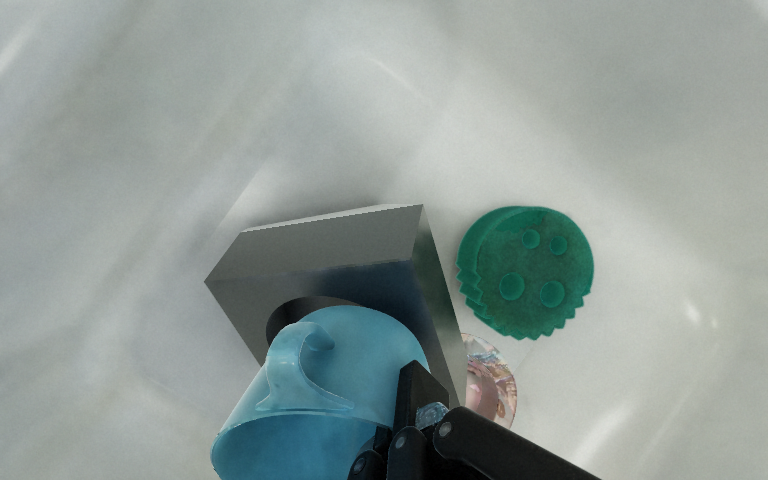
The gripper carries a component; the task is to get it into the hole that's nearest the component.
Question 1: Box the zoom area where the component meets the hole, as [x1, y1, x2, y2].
[130, 90, 520, 480]
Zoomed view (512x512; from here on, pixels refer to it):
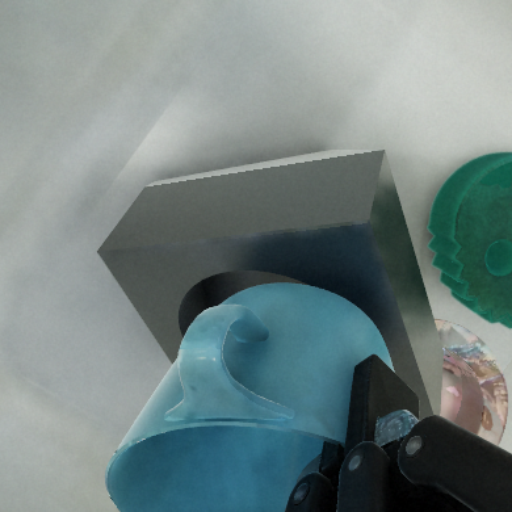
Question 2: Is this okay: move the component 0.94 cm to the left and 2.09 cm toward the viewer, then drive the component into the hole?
Not yet. That move goes the wrong way. Swing the component's rear end 5° to the left, pivoting on its leading end. Shift the component 0.94 cm to the left and 2.09 cm away from the viewer. Then guide it straight in.
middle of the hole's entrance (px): (271, 342)
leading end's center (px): (297, 338)
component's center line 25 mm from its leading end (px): (286, 396)
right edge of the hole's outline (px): (365, 371)
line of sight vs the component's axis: 53°
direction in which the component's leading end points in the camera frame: [0.10, -0.62, 0.78]
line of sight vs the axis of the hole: 53°
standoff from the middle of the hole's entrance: 1.06 cm
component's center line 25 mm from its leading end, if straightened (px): (280, 394)
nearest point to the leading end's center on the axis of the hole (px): (264, 362)
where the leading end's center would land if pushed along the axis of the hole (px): (303, 318)
